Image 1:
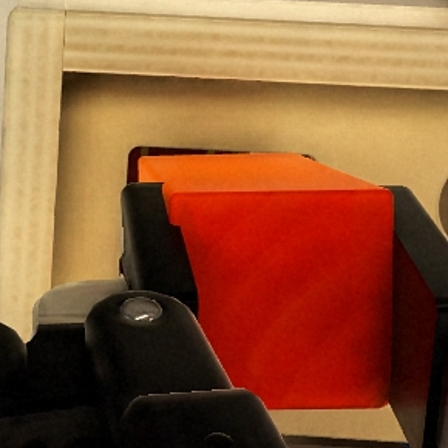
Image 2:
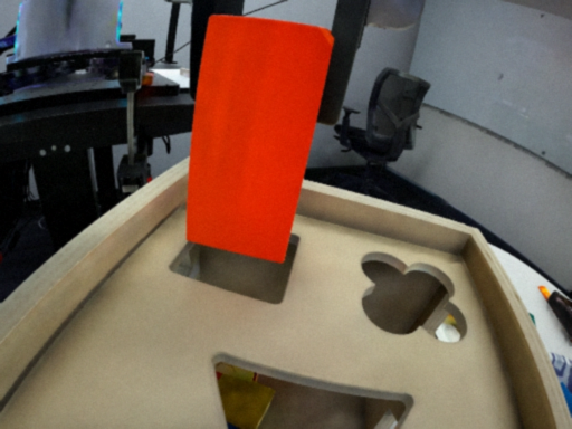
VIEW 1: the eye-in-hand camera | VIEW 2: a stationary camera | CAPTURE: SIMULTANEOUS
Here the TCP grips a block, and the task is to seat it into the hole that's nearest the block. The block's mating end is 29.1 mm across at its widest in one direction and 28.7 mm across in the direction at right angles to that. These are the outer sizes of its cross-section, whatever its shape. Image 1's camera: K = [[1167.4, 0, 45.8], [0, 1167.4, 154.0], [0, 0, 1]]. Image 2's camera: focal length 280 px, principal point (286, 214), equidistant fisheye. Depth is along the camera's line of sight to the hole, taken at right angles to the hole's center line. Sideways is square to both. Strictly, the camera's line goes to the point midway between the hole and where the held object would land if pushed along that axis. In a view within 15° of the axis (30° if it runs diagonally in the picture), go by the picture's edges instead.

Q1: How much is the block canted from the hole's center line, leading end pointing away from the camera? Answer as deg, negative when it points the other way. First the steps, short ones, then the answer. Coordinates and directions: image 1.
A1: Leading end at (219, 233)
50 mm back along its center line: (268, 286)
If it were straight, that would be at (269, 316)
The difference has a component of 26.6 px towards the camera
At about 6.99 px/mm, that's 26.6 / 6.99 = 3.8 mm
Its tail end leans asin(3.8 / 50) = 4° that way, so its leading end points away from the camera
=> 4
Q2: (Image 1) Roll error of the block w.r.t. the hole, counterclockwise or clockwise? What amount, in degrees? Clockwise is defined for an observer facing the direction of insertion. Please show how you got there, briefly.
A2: Across its leading end, its midline runs from (139, 236) to (299, 231)
Matched to the hole, that would run from (140, 229) to (299, 238)
So it's rolled about 5° counterclockwise
=> counterclockwise, 5 deg
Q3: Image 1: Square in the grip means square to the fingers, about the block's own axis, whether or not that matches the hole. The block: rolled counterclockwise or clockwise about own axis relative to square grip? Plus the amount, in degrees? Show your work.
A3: Across its leading end, its midline runs from (139, 236) to (299, 231)
Square in the fingers, that would run from (139, 233) to (299, 233)
So it's rolled about 2° counterclockwise
=> counterclockwise, 2 deg
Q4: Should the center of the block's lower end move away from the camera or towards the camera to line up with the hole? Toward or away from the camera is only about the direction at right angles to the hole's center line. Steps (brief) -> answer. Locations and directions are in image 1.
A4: Image 1: leading end at (219, 233), hole at (216, 243)
Image 2: leading end at (244, 229), hole at (240, 251)
Let g be the gap along the axis, d the offset away from image 1's camera, and s the offset to the right in image 1
s ≈ 1.4 mm
In image 1 it looks -1.2 mm out along the axis: 0.27 g + 0.96 d - 0.01 s = -1.2
In image 2 it looks 7.1 mm out along the axis: 0.77 g - 0.6 d + 0.2 s = 7.1
Solving: g = 6.5 mm, d = -3.1 mm
=> away
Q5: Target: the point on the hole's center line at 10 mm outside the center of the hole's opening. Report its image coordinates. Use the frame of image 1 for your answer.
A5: (223, 256)
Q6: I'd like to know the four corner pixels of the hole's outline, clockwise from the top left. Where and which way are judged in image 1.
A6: (128, 145), (317, 155), (301, 338), (116, 328)
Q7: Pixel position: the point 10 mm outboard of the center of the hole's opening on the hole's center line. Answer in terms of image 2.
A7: (243, 226)
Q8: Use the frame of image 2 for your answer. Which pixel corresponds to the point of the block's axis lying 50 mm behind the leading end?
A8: (270, 66)
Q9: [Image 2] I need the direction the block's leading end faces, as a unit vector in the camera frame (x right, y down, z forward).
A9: [-0.18, 0.88, 0.43]
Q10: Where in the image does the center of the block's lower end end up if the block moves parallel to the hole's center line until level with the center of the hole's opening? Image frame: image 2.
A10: (242, 245)
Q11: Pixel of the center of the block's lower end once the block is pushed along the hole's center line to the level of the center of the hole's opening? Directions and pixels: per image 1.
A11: (214, 225)
